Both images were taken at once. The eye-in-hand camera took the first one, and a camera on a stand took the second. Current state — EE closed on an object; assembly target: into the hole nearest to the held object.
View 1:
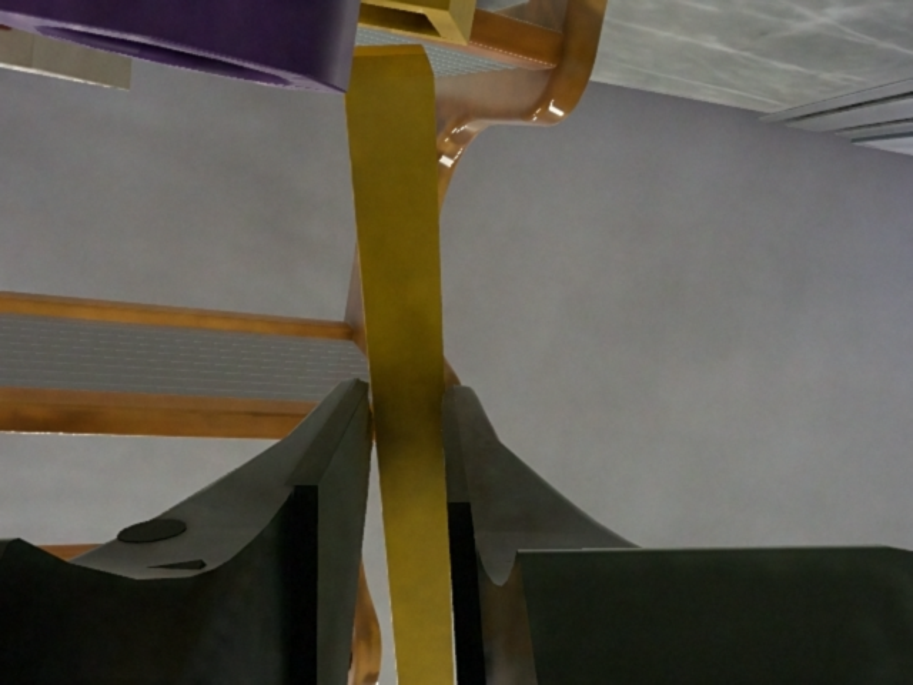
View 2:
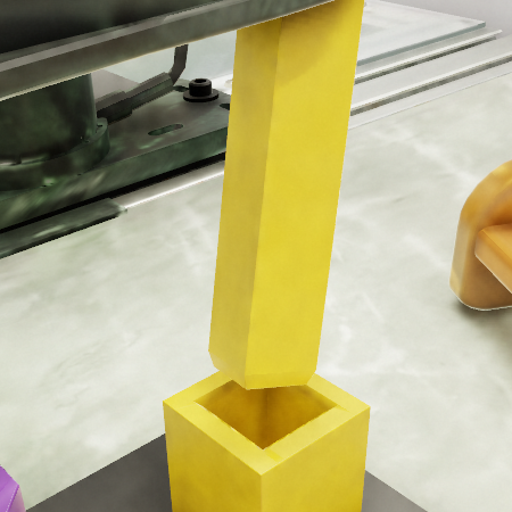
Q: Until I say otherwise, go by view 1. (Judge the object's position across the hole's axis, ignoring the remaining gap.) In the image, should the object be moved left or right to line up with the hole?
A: Left
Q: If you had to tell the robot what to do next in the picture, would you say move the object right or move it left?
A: I'd say move it left.
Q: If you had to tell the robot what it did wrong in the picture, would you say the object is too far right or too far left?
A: I'd say it's too far right.
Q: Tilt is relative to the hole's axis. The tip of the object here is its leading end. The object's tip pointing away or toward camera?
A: toward
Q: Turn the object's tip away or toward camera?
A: away
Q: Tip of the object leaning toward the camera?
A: Yes
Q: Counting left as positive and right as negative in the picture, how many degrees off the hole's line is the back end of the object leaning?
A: -13°
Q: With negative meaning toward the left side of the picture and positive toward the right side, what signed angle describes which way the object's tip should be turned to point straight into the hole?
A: +13°
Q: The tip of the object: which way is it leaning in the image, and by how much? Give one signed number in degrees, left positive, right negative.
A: 13°
